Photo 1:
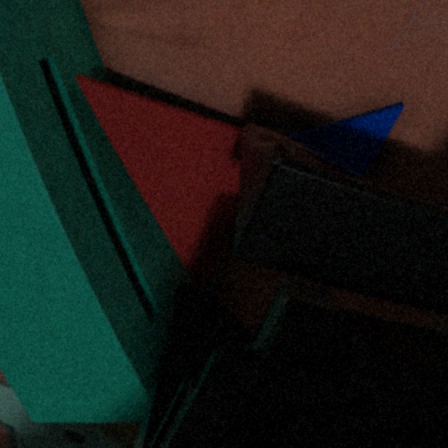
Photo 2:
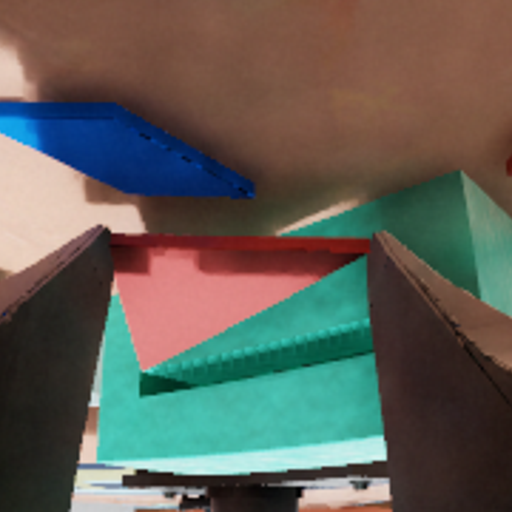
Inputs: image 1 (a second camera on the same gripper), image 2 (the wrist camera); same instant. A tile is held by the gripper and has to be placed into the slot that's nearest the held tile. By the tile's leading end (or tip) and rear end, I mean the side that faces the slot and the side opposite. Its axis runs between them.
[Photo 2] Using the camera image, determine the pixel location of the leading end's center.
(241, 315)
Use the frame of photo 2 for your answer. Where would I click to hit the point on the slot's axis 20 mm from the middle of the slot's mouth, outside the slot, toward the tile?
(193, 348)
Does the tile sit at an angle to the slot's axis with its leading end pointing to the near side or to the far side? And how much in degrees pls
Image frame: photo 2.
near side, 9.6 deg
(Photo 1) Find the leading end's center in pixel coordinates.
(142, 194)
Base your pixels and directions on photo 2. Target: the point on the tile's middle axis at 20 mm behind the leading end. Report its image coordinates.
(183, 283)
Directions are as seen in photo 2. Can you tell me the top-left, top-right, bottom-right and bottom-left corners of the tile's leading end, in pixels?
(145, 359), (369, 239), (370, 253), (144, 371)
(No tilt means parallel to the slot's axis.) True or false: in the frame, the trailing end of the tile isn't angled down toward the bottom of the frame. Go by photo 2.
True
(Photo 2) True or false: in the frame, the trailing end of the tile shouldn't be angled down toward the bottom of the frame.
False
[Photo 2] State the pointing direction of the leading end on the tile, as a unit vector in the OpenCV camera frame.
[0.71, 0.49, 0.51]
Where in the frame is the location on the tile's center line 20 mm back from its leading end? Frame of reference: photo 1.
(200, 169)
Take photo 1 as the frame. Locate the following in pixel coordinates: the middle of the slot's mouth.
(101, 197)
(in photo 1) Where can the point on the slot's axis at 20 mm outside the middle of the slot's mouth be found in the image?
(159, 183)
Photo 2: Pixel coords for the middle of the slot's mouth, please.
(246, 363)
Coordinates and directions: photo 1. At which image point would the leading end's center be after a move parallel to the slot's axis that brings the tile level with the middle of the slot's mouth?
(120, 199)
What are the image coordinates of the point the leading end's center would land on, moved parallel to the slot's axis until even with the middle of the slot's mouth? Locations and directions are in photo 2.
(261, 322)
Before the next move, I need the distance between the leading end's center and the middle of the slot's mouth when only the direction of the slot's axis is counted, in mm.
8.0 mm
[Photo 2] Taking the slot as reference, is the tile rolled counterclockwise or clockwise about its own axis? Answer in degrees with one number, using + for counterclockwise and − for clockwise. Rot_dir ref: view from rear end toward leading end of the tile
+8.9
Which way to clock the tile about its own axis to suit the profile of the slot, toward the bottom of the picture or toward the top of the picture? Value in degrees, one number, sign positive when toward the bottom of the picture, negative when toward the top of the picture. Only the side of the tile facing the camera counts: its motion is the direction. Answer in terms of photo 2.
+8.9
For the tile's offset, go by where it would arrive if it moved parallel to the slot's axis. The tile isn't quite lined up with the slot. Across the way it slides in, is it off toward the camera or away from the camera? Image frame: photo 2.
toward
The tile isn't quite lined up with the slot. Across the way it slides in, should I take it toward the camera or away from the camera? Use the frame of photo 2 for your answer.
away
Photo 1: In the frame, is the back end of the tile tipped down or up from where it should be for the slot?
up
